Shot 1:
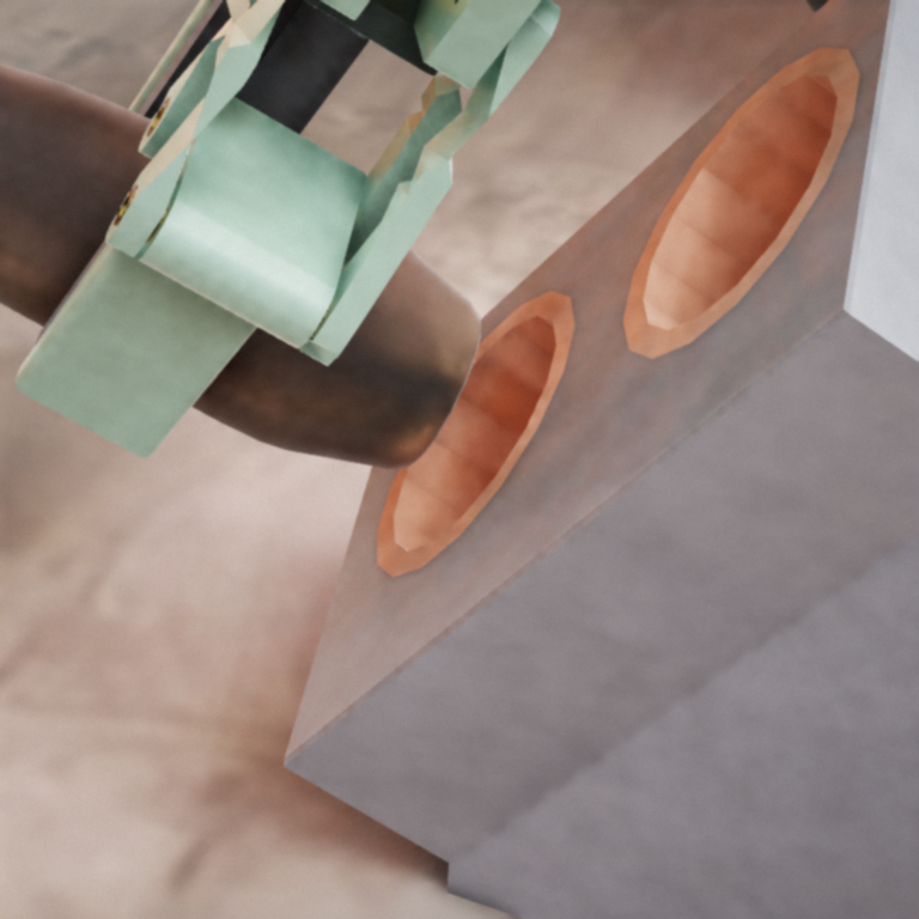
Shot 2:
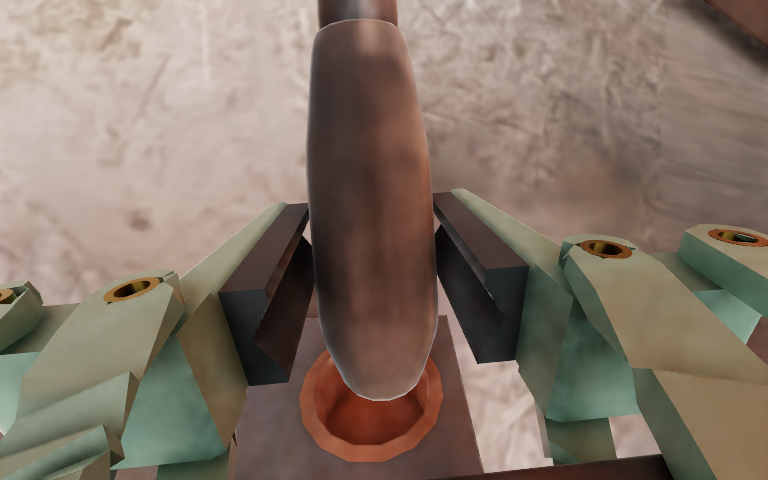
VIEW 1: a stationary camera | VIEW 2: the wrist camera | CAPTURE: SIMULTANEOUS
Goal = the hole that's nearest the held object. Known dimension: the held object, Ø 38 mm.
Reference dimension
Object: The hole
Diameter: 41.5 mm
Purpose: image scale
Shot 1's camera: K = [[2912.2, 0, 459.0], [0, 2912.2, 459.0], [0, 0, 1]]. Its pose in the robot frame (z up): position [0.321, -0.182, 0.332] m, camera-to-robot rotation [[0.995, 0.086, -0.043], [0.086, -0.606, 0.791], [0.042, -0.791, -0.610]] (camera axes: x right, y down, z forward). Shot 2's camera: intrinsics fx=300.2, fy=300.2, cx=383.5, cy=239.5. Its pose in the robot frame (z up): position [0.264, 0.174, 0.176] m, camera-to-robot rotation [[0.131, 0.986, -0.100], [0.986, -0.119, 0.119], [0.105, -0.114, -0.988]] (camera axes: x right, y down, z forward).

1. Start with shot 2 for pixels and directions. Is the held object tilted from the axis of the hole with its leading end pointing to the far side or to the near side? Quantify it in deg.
Near side, 9 deg
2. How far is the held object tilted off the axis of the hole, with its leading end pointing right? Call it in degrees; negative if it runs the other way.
-1
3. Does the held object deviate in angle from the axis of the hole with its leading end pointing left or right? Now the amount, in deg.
Left, 1 deg
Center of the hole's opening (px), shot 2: (371, 384)
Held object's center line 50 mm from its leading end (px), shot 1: (153, 250)
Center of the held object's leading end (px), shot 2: (382, 371)
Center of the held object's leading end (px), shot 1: (445, 392)
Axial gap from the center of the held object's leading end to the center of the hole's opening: 6.1 mm
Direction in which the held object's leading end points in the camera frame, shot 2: [0.06, 0.94, 0.33]
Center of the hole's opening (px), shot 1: (473, 432)
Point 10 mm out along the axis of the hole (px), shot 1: (420, 398)
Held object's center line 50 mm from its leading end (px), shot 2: (373, 238)
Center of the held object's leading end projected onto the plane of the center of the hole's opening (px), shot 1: (477, 413)
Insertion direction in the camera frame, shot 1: [0.80, 0.51, 0.30]
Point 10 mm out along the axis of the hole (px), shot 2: (369, 365)
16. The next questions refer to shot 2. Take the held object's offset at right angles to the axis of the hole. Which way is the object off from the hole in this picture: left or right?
right
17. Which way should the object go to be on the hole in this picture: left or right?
left
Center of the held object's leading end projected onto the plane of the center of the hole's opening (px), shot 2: (383, 382)
